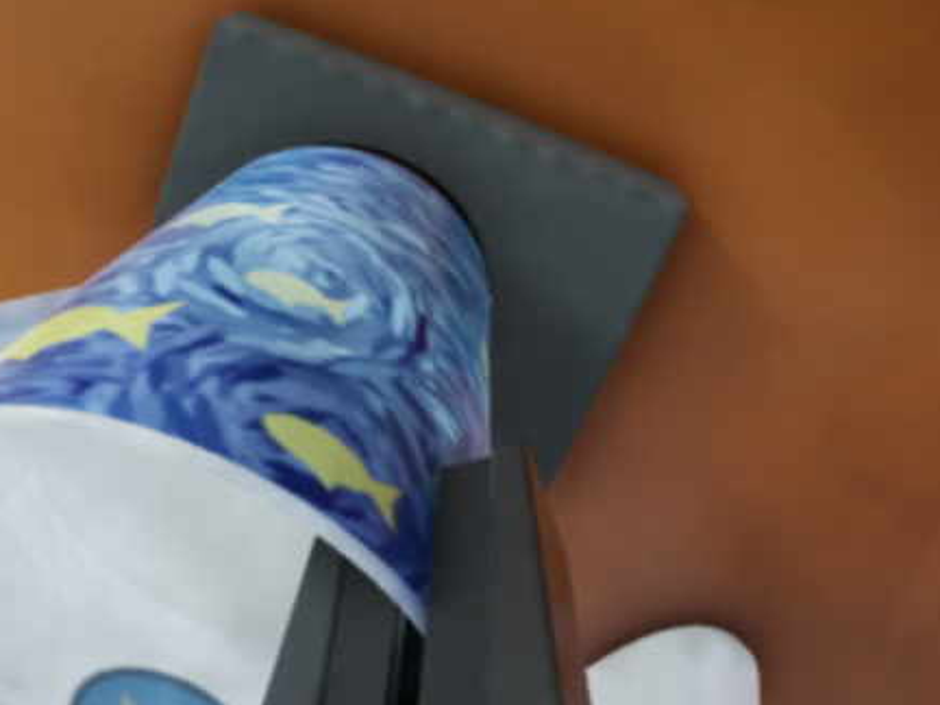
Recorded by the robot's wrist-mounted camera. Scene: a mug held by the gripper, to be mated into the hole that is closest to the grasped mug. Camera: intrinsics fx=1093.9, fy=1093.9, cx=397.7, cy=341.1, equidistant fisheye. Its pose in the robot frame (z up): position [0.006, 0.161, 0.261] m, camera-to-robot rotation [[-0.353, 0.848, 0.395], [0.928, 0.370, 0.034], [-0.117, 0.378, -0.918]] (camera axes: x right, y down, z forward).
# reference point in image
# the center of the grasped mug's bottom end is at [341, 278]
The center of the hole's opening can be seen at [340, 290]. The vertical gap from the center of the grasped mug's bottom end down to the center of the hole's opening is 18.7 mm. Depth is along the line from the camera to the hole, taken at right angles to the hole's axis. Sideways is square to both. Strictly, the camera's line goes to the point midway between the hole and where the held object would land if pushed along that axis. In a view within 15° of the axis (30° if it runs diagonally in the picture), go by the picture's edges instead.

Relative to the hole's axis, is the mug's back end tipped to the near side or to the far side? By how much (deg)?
Far side, 14°
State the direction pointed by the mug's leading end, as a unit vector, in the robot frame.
[-0.25, 0.03, -0.97]
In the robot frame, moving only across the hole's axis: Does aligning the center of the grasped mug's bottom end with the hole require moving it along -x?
No
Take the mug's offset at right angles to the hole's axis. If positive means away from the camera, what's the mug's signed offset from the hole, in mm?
-10 mm
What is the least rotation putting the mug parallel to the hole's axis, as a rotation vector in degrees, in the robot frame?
[-1, -14, 0]
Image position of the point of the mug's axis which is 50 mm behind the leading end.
[267, 424]
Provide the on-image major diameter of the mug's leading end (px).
295 px
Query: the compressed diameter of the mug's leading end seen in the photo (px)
239 px
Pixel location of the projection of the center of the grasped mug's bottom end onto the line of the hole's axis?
[325, 319]
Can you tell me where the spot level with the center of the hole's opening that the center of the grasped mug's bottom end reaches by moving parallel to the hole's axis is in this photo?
[354, 252]
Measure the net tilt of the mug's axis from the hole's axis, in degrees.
14°
